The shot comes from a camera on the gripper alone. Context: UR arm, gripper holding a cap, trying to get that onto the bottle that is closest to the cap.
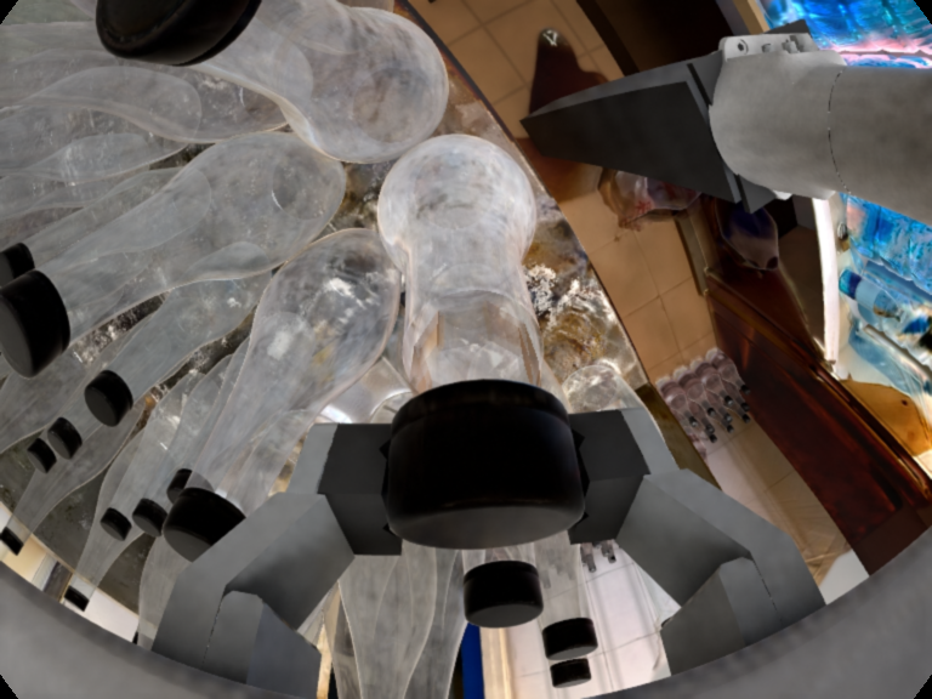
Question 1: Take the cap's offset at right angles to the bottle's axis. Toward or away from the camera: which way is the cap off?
Away from the camera
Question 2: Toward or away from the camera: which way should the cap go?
Toward the camera
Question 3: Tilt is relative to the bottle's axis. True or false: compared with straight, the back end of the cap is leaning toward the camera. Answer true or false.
false
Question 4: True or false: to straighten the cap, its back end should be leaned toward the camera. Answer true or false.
true
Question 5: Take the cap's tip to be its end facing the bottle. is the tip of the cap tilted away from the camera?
no
